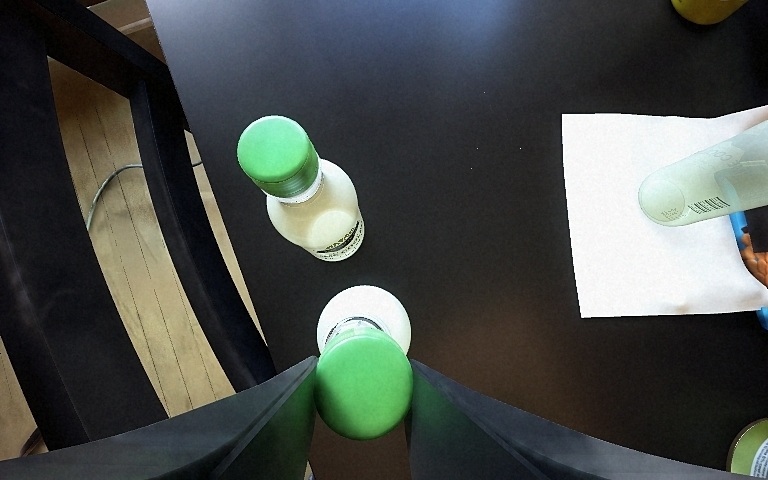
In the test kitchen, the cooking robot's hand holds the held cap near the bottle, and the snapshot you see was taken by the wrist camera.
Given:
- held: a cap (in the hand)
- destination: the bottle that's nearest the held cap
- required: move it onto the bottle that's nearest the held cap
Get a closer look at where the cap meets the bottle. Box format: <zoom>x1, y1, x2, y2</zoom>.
<zoom>290, 300, 430, 440</zoom>
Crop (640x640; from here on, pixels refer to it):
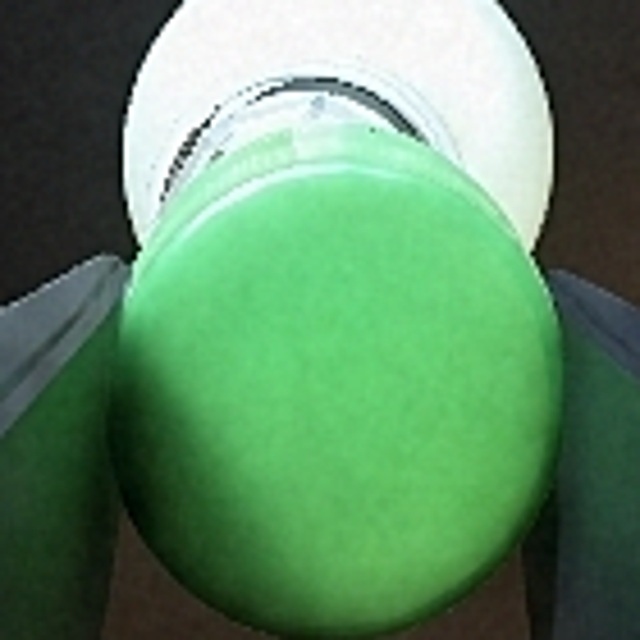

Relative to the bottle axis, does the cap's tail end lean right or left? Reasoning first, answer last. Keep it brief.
Leading end at [330, 329]
10 mm back along its center line: [336, 368]
If it were straight, that would be at [321, 367]
The difference has a component of 14.5 px right
At about 17.63 px/mm, that's 14.5 / 17.63 = 0.8 mm
Its tail end leans asin(0.8 / 10) = 5° that way, so its leading end points left
Final answer: Right

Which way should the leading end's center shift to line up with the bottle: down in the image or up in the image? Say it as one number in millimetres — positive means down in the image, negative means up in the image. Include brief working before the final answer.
Leading end at [330, 329], bottle at [290, 254]
Gap along the axis ≈ 11.1 mm
Pushed straight on, it lands at [339, 295]
Its miss has a component of 41.5 px down in the image
Scale that way ≈ 14.91 px/mm
Offset = 41.5 / 14.91 = 2.8 mm
Final answer: -2.8
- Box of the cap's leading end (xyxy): [125, 122, 531, 544]
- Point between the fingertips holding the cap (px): [312, 318]
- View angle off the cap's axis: 12 degrees
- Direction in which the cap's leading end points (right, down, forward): [-0.09, 0.15, 0.99]
